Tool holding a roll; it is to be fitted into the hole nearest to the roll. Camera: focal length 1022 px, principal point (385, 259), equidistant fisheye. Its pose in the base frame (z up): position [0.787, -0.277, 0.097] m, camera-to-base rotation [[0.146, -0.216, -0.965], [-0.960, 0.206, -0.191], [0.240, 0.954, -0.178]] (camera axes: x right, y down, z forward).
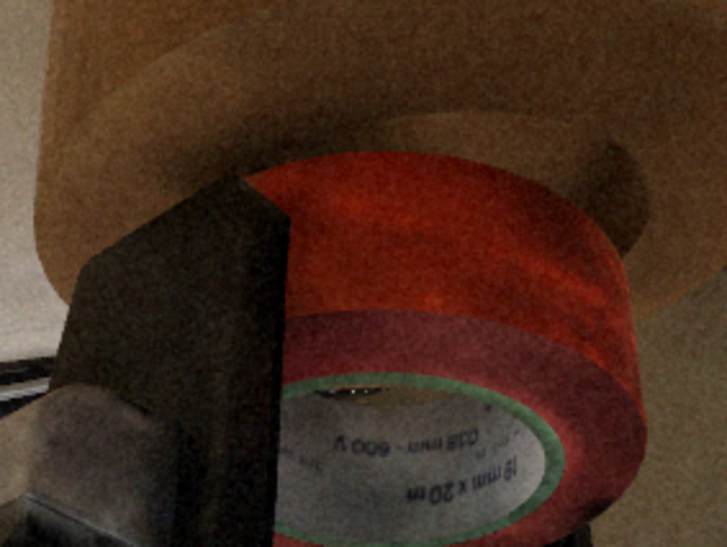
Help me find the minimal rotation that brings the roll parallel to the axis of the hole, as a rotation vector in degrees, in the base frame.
[8, -13, 0]

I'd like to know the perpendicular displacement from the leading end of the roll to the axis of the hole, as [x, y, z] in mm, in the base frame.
[-1.7, -6.1, 1.5]

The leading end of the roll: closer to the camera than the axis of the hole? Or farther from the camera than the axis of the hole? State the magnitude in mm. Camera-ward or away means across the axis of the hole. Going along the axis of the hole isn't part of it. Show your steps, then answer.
Leading end at (388, 322), hole at (428, 246)
Gap along the axis ≈ 10.2 mm
Pushed straight in, it lands at (377, 242)
Its miss has a component of 12.4 px closer to the camera
Scale that way ≈ 4.15 px/mm
Offset = 12.4 / 4.15 = 3.0 mm
=> Closer, 3.0 mm

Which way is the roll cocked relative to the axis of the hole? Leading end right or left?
Right

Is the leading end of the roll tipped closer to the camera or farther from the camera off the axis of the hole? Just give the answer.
Farther

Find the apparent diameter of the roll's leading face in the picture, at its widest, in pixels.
479 px

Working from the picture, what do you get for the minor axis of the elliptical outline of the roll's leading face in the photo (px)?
300 px

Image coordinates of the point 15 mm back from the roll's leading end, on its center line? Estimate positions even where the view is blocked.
(390, 439)

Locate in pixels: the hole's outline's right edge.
(651, 213)

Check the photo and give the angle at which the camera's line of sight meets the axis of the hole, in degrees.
62 degrees

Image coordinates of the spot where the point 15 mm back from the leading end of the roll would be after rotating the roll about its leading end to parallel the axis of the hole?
(406, 452)

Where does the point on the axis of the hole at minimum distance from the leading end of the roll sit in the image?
(441, 325)
